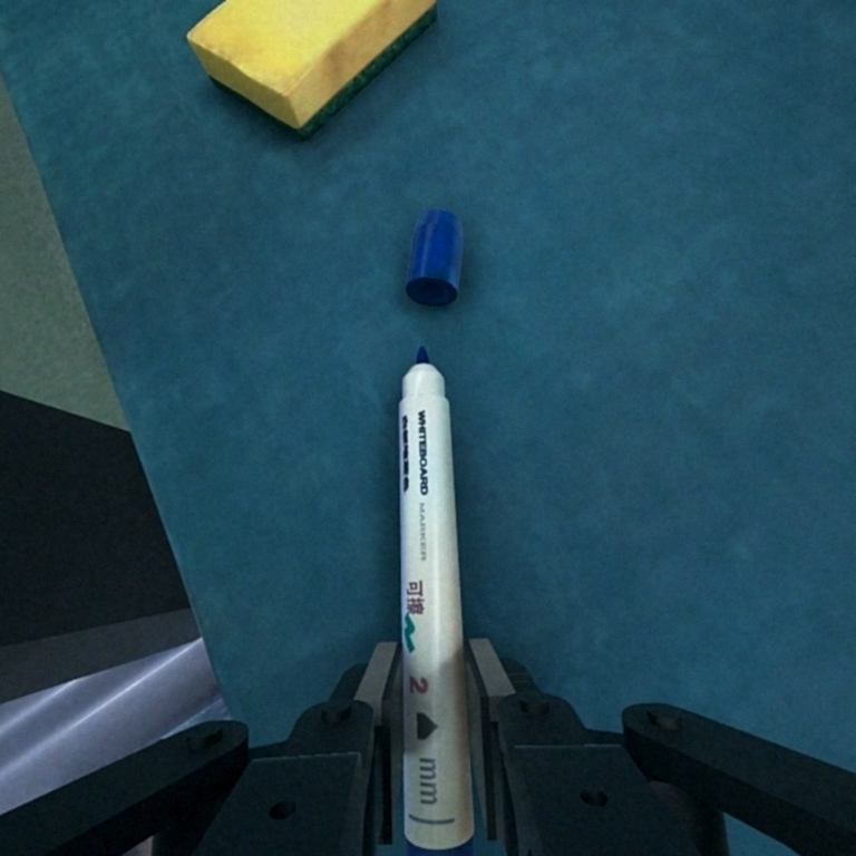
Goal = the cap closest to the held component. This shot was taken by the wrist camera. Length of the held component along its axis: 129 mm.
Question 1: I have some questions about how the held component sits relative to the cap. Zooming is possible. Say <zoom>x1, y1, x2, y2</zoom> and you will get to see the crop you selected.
<zoom>270, 190, 540, 460</zoom>
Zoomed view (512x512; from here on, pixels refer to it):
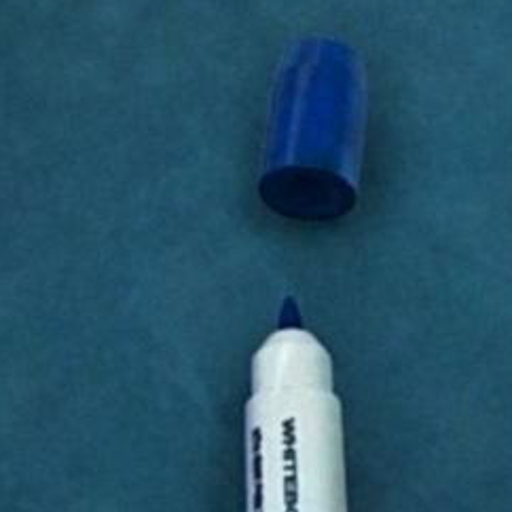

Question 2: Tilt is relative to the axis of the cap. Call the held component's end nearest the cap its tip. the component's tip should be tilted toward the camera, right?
yes

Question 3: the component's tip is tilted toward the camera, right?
no

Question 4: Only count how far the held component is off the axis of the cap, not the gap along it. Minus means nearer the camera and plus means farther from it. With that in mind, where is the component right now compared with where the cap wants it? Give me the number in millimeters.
-8 mm

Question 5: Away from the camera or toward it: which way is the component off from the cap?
toward

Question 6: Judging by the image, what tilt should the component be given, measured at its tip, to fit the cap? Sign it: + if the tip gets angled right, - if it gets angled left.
7.8°

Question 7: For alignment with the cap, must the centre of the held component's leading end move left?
no

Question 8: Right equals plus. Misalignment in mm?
-1 mm

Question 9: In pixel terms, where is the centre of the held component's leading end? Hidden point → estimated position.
[289, 300]

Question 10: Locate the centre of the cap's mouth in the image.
[306, 196]

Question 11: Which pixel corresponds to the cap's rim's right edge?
[342, 200]

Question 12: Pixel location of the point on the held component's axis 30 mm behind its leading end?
[295, 461]

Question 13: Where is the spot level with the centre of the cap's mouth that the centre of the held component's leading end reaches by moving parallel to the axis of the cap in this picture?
[304, 170]
